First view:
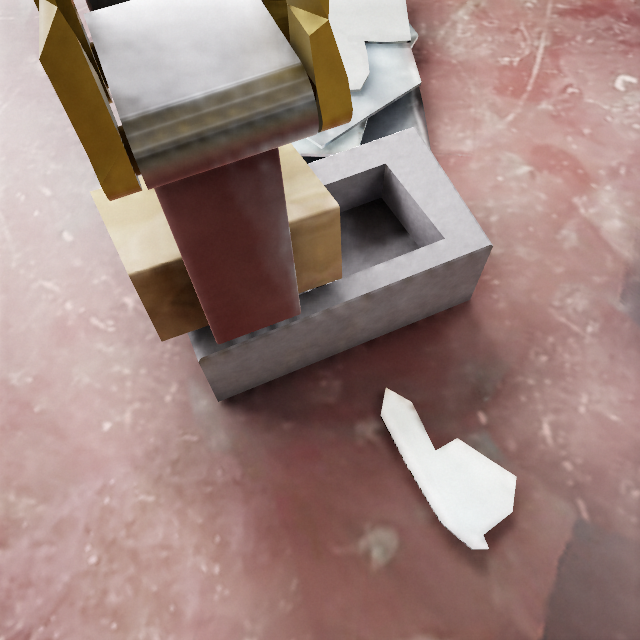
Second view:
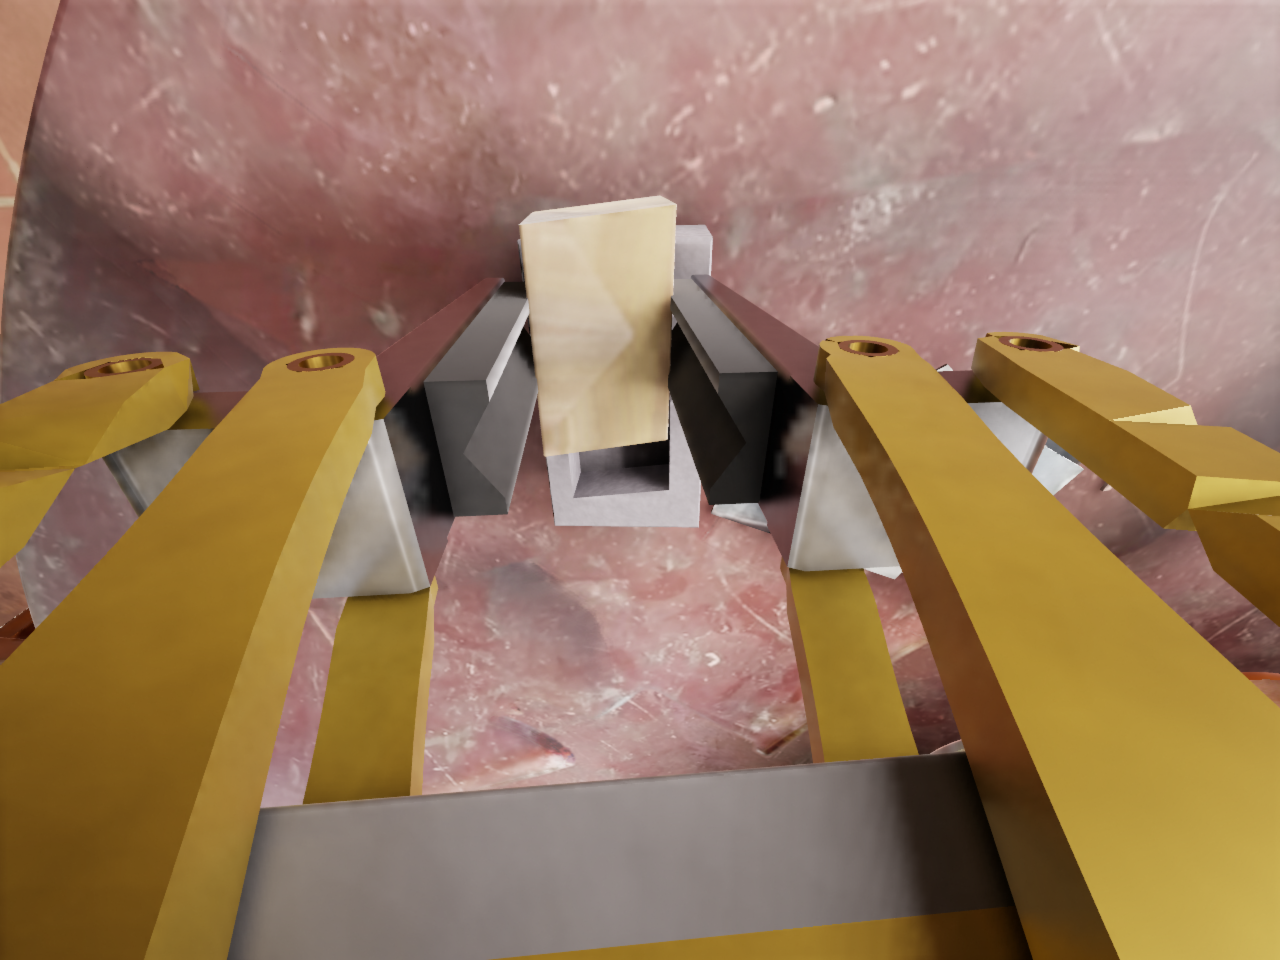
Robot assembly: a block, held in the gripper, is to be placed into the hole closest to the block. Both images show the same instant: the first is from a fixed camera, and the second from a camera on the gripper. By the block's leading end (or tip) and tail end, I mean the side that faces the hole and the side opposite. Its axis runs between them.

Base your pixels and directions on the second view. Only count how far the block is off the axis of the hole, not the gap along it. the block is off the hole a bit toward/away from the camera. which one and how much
toward, 29.7 mm

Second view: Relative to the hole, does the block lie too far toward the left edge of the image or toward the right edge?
It lies too far toward the left edge.

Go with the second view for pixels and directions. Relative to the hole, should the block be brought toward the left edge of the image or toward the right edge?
It should be brought toward the right edge.

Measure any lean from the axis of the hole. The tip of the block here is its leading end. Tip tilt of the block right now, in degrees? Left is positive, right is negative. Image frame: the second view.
+7.5°

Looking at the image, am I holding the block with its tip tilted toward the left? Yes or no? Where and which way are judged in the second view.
Yes

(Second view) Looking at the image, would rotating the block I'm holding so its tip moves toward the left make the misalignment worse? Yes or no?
Yes
